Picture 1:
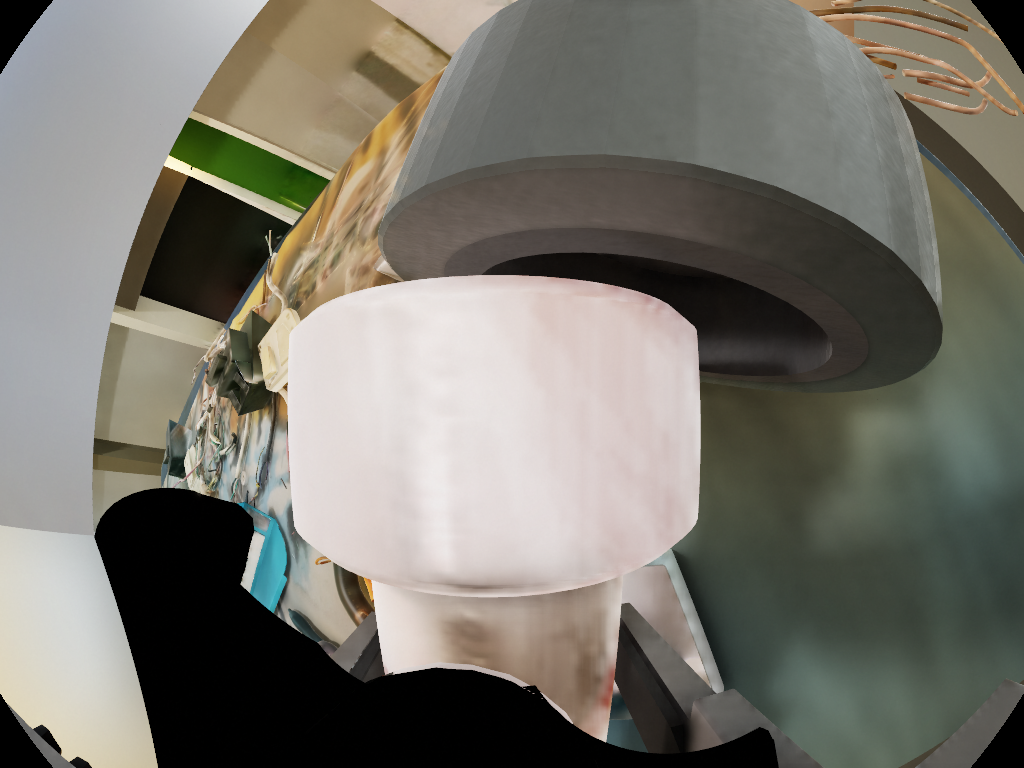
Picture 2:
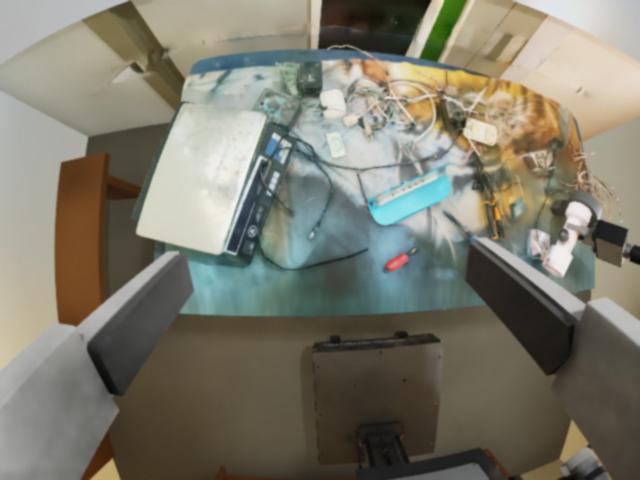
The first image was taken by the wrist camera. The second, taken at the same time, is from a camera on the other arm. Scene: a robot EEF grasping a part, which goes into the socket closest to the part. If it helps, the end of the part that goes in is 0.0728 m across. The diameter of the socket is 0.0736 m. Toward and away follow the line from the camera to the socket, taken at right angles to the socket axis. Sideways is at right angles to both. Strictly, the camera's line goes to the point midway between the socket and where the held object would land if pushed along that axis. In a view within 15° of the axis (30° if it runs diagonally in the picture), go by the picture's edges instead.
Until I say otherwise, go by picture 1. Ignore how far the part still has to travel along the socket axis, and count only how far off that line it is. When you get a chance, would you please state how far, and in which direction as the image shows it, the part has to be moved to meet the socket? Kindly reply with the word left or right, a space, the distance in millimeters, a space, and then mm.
right 30.6 mm
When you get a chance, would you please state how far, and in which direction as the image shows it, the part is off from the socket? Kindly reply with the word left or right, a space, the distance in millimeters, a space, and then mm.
left 30.6 mm
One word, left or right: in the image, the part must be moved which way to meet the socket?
right
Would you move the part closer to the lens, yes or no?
No
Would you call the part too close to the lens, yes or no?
Yes
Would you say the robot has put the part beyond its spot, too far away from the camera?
No
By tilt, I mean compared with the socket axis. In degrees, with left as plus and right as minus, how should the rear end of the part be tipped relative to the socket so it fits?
+14°
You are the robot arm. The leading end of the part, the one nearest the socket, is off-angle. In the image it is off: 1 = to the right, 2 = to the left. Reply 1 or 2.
2
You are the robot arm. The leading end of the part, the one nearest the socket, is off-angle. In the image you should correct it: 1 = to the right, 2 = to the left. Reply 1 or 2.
1
